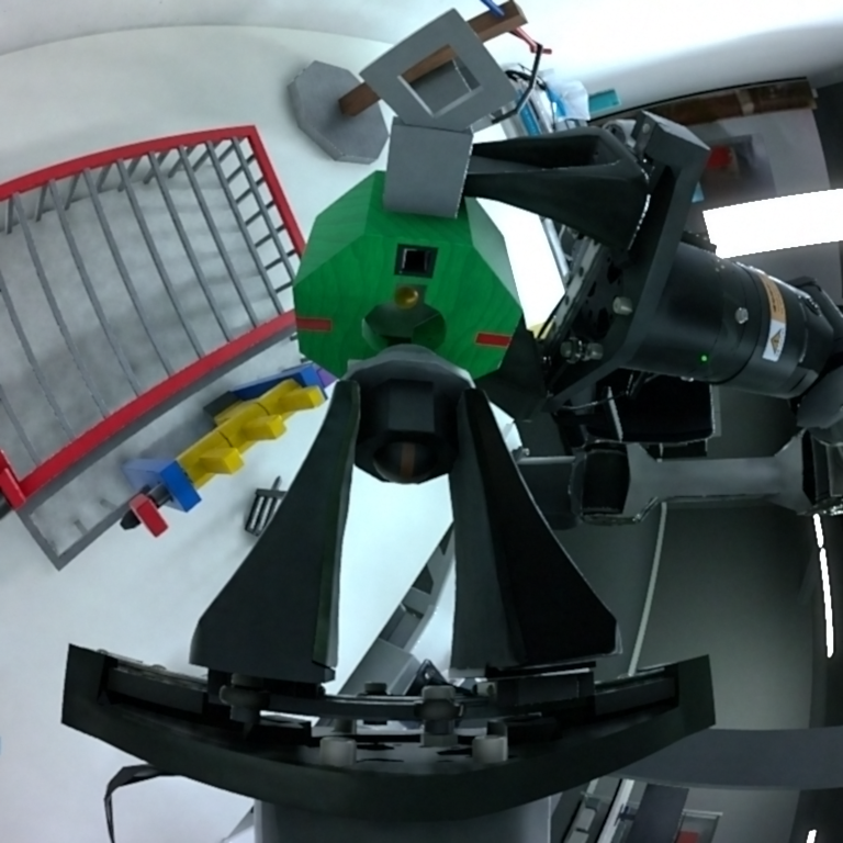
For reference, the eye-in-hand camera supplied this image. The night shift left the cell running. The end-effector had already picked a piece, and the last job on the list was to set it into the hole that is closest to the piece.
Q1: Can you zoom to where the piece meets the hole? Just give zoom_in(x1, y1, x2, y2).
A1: zoom_in(270, 200, 570, 500)
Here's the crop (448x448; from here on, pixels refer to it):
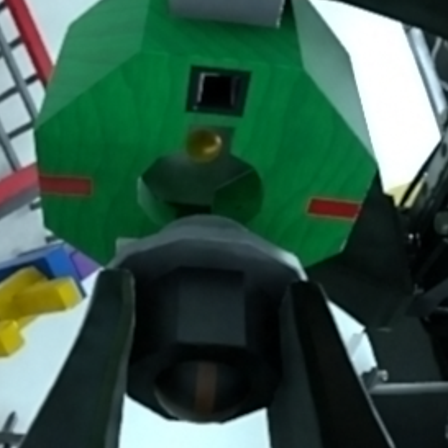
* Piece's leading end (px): [204, 252]
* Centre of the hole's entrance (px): [201, 194]
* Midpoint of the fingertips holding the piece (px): [203, 310]
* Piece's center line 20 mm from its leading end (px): [203, 331]
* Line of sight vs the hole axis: 46 deg
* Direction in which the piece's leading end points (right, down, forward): [-0.01, -0.80, 0.60]
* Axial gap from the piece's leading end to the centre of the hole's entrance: 8.6 mm
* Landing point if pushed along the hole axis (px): [205, 221]

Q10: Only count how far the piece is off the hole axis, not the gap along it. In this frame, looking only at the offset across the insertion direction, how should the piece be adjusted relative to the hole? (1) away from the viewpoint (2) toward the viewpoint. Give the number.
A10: 2

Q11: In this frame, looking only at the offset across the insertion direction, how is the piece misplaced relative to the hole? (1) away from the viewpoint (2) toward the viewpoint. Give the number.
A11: 1

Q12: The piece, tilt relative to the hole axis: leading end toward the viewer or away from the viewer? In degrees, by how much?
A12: 4 deg away

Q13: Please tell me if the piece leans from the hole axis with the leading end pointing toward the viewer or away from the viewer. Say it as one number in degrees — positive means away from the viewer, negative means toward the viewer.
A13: 4

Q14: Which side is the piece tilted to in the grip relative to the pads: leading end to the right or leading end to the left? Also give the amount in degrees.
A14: 0 deg
